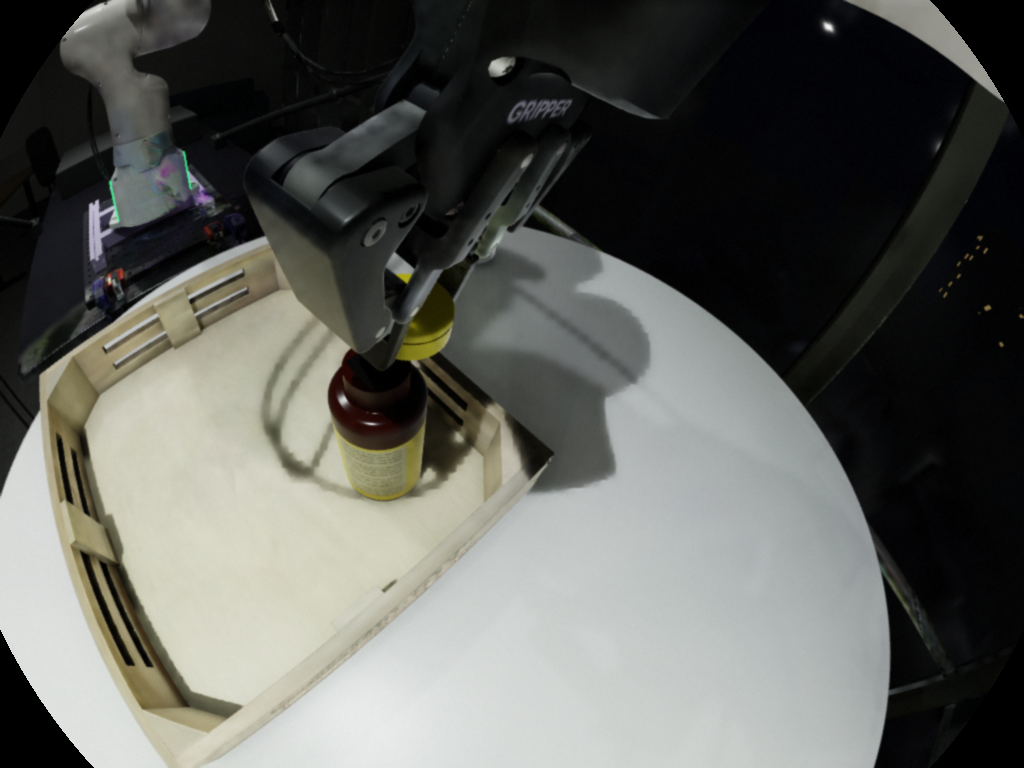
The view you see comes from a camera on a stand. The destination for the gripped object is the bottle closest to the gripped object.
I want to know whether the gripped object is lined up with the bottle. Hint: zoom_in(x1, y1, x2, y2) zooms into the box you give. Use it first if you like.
zoom_in(300, 240, 510, 450)
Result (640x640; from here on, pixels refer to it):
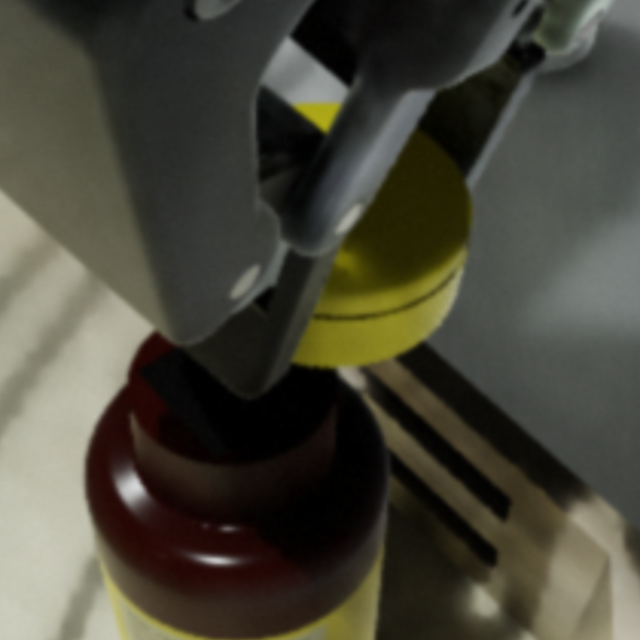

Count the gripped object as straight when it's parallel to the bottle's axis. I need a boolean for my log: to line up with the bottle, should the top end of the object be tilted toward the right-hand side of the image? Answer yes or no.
no

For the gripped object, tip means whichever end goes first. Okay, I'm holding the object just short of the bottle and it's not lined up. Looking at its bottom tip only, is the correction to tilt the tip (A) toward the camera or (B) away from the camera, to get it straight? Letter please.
A

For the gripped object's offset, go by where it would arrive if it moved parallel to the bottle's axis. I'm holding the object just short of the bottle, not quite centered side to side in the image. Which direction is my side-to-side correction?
Leftward.

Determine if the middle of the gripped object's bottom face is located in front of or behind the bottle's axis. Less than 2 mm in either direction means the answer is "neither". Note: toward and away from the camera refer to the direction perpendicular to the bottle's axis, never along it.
behind

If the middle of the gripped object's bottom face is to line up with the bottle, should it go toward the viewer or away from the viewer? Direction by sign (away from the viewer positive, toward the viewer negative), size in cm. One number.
-1.01
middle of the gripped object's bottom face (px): [324, 260]
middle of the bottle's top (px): [232, 378]
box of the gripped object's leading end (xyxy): [188, 168, 457, 369]
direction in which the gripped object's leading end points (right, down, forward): [-0.31, 0.57, 0.76]
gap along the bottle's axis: 1.46 cm
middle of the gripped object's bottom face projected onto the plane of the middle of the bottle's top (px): [320, 329]
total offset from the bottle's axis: 1.69 cm
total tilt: 5°
